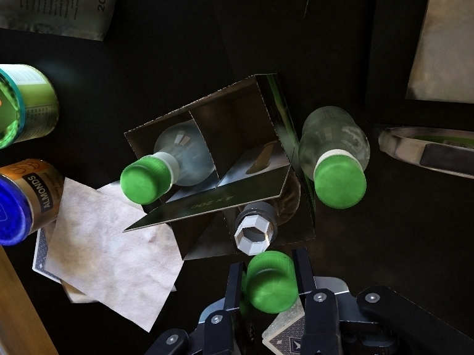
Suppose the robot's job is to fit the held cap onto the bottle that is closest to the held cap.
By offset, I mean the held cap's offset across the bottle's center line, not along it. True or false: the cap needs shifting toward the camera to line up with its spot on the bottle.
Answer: True
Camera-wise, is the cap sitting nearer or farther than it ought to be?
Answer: farther
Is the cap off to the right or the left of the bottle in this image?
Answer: The right
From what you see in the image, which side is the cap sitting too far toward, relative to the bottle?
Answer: The right
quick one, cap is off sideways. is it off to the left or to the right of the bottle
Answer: to the right
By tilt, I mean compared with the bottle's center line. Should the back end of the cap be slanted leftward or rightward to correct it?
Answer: It should be slanted leftward.
